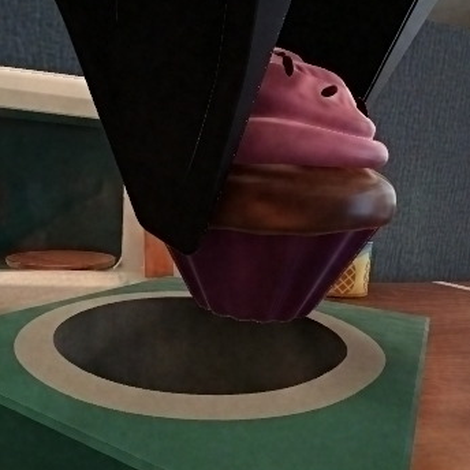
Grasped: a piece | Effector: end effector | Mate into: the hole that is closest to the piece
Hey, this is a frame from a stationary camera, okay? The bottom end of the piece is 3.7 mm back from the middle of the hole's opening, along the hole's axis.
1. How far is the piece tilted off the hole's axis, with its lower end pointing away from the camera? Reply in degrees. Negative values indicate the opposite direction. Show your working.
If it were straight, the piece would be seen about 76° from end-on
It's seen about 72° from end-on
Its top leans 76 - 72 = 4° closer to the camera, so its lower end points farther from the camera
So: +4
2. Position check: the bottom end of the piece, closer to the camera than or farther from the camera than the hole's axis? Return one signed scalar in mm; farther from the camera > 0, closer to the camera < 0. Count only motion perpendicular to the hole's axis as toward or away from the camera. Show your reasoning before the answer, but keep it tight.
Lower end at [252, 303], hole at [200, 329]
Gap along the axis ≈ 3.7 mm
Pushed straight in, it lands at [251, 318]
Its miss has a component of 14.1 px farther from the camera
Scale that way ≈ 1.34 px/mm
Offset = 14.1 / 1.34 = 10.5 mm
So: +10.5
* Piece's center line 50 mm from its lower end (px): [272, 65]
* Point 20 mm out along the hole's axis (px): [204, 232]
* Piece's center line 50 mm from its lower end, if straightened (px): [268, 70]
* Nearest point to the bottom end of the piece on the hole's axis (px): [201, 312]
